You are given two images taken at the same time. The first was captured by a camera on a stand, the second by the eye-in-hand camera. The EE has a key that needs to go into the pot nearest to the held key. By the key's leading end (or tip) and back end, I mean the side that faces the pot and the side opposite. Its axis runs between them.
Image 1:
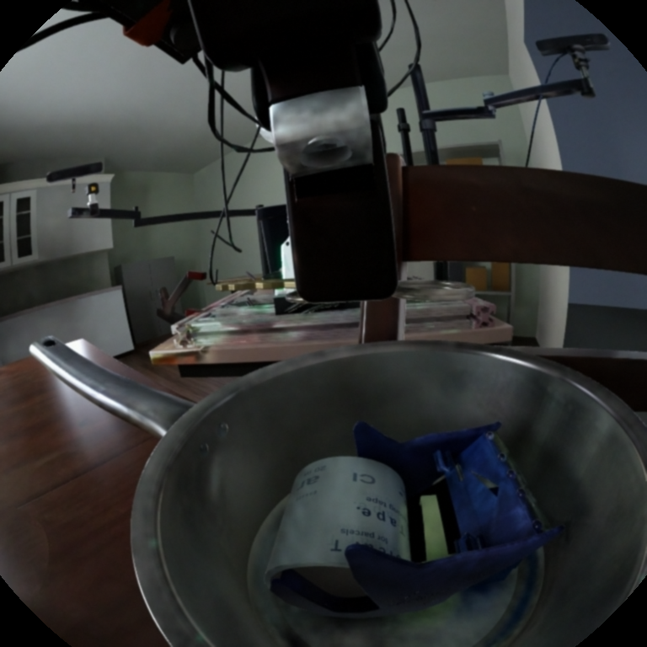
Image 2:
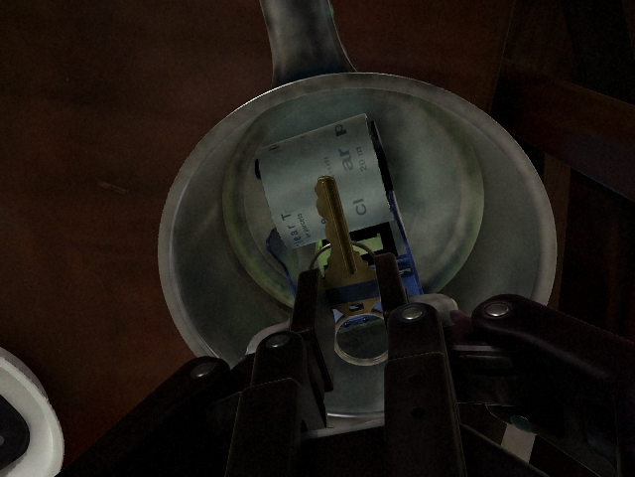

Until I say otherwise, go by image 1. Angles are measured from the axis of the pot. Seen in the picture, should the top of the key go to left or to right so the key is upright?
left
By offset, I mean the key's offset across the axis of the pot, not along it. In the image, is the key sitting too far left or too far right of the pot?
Left
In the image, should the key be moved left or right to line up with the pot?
Right
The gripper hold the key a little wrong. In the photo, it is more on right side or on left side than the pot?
Left side
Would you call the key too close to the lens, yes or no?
No
